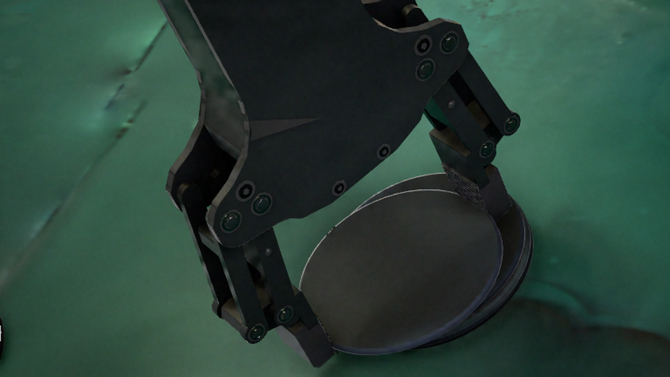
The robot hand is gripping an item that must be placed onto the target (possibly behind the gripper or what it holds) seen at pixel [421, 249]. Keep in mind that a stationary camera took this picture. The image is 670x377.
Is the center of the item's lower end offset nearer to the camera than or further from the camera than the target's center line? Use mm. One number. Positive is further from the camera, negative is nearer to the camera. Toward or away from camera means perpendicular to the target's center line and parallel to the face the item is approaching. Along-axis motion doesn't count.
-9.5

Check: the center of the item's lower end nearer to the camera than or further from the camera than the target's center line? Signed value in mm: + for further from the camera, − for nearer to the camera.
-9.5

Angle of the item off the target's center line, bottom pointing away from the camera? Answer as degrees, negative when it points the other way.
-1

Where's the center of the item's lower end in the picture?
(400, 273)

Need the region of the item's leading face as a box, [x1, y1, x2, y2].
[300, 194, 503, 357]

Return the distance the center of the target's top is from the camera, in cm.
62.8 cm

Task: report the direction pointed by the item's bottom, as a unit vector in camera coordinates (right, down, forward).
[0.35, 0.67, 0.65]

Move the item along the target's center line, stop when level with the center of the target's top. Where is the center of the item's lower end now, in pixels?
(405, 282)

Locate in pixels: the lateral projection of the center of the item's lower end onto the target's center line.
(417, 240)
